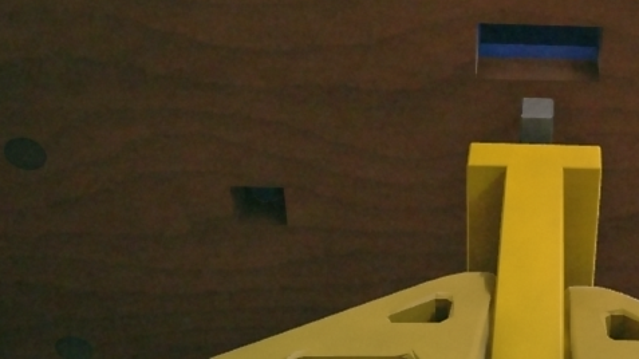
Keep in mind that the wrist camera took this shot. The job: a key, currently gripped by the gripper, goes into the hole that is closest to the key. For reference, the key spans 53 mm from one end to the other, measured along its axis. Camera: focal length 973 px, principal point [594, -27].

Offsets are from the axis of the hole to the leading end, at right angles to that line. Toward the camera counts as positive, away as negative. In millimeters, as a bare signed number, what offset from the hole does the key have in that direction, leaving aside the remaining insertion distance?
-2
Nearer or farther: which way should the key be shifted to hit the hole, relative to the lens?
Nearer
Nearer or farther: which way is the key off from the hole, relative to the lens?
Farther
